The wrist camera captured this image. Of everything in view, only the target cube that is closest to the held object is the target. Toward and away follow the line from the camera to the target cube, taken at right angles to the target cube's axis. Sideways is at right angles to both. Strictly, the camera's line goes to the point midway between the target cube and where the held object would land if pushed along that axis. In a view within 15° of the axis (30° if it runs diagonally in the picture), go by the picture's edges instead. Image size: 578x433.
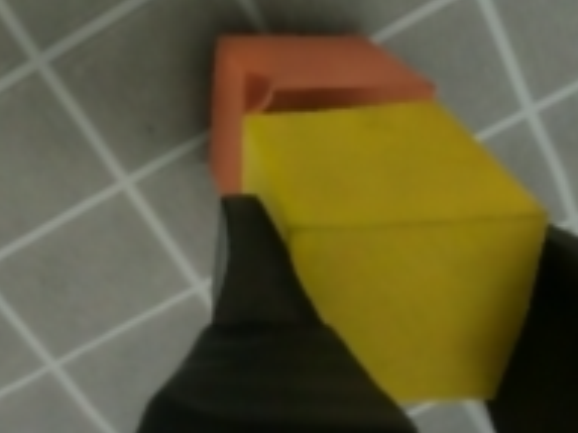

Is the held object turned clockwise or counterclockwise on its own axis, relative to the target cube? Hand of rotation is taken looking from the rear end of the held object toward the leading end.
counterclockwise
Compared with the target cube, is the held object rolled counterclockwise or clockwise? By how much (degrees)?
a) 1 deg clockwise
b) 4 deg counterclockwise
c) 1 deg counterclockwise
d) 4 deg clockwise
b
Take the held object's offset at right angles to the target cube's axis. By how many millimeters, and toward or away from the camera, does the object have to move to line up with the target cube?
2.3 mm away from the camera.
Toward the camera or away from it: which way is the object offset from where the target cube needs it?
Toward
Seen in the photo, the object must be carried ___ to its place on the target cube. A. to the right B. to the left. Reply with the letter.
A
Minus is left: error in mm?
-2.9 mm
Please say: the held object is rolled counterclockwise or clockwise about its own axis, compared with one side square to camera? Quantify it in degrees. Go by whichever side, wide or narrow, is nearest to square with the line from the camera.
clockwise, 26 deg
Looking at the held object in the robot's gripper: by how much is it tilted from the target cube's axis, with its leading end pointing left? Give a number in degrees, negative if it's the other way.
-5
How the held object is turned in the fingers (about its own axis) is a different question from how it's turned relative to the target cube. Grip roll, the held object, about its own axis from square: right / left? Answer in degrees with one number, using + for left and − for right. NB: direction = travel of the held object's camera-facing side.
6
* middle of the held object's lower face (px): (332, 190)
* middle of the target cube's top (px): (336, 169)
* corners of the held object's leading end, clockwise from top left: (241, 109), (438, 99), (415, 264), (239, 270)
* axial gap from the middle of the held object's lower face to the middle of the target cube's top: 8.0 mm
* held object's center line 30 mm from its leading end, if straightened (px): (406, 292)
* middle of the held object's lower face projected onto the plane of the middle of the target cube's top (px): (317, 170)
